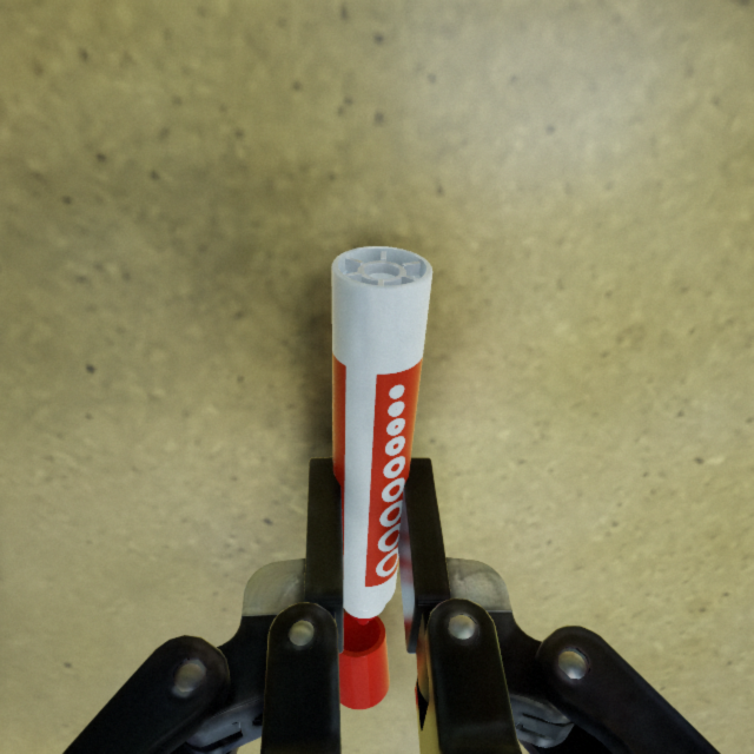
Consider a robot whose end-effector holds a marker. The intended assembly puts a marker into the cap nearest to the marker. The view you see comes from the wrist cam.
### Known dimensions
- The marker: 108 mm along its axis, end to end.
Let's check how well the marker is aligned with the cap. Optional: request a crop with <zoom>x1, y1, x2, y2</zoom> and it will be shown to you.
<zoom>280, 490, 460, 670</zoom>
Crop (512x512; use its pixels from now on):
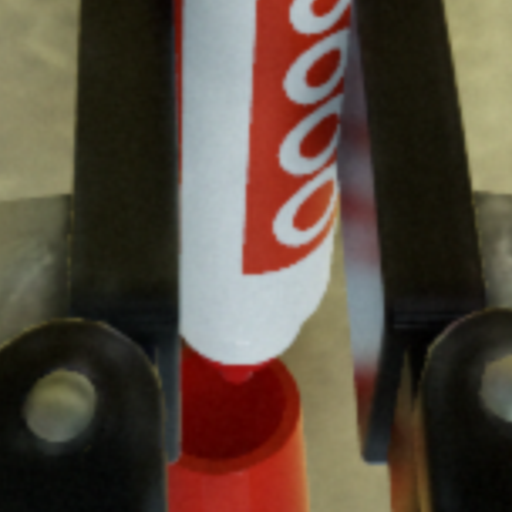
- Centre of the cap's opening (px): (220, 403)
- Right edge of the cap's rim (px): (285, 398)
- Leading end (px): (235, 368)
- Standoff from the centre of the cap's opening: 9 mm
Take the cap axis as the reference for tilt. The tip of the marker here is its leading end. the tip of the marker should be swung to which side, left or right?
right
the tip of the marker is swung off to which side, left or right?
left
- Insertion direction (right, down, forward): [0.03, 0.88, 0.48]
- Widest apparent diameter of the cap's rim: 131 px
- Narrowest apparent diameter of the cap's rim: 108 px
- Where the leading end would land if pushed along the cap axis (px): (239, 426)
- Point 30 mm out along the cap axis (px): (206, 189)
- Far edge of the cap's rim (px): (217, 349)
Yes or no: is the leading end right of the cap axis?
Yes
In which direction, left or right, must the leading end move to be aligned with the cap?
Left
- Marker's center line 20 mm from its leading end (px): (242, 241)
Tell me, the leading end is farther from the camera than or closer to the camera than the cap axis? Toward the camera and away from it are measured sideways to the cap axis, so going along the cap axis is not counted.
Closer
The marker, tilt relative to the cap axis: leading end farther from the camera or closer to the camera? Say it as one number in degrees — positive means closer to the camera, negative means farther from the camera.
-6
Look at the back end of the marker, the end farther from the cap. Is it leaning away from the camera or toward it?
Toward it
